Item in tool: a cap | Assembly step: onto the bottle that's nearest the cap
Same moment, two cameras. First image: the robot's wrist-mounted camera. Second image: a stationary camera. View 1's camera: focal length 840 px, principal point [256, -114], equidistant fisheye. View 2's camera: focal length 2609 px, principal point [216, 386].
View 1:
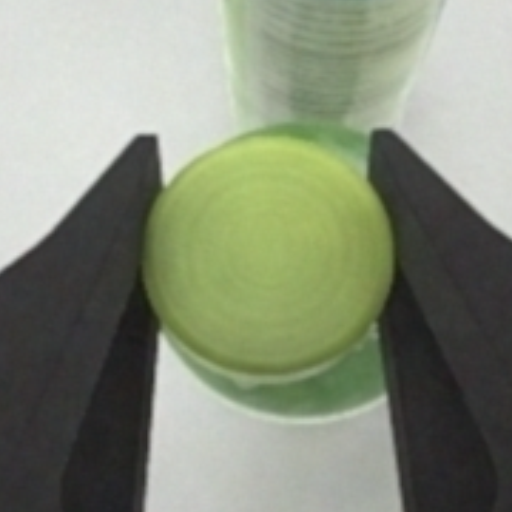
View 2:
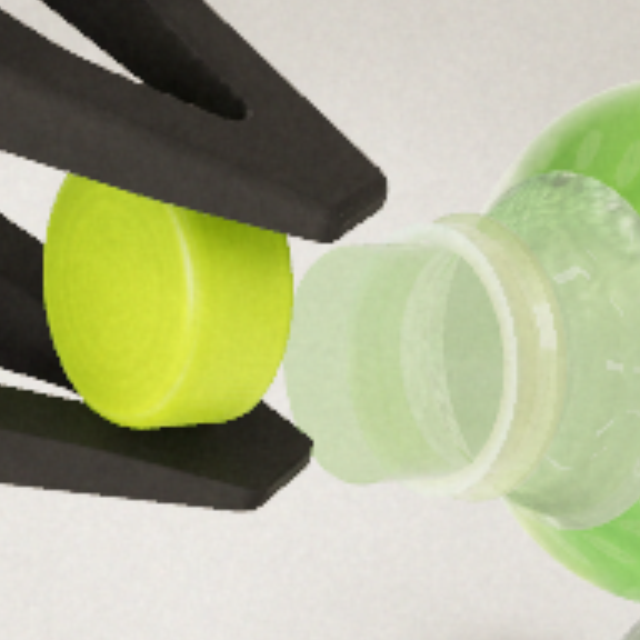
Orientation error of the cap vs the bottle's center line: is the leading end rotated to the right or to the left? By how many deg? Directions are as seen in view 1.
0°

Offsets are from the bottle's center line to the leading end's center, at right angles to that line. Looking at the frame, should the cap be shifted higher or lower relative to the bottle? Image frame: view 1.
Higher

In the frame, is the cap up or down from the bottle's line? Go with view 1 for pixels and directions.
It's down from the line in the frame.

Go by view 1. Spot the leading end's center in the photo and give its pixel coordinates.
[268, 268]

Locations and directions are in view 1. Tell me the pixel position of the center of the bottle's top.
[310, 221]

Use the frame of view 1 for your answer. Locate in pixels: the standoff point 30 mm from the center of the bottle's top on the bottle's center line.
[320, 169]

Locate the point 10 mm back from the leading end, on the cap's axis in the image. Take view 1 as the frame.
[267, 253]

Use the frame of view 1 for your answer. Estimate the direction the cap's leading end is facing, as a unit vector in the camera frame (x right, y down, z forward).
[0.02, 0.60, 0.80]

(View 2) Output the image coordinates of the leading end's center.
[207, 277]

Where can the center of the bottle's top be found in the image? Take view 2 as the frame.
[351, 365]

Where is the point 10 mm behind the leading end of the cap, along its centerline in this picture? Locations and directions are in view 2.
[127, 284]

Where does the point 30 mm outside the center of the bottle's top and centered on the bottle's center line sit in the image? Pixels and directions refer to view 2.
[109, 385]

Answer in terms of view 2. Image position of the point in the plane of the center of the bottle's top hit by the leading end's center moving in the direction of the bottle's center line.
[321, 271]

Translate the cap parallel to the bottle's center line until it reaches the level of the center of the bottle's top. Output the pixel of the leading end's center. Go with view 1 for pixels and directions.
[268, 283]

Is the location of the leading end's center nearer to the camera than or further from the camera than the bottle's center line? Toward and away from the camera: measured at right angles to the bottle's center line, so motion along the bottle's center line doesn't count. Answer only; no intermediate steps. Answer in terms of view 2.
further

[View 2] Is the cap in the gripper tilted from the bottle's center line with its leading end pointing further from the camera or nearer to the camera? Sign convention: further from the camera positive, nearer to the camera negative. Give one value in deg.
2
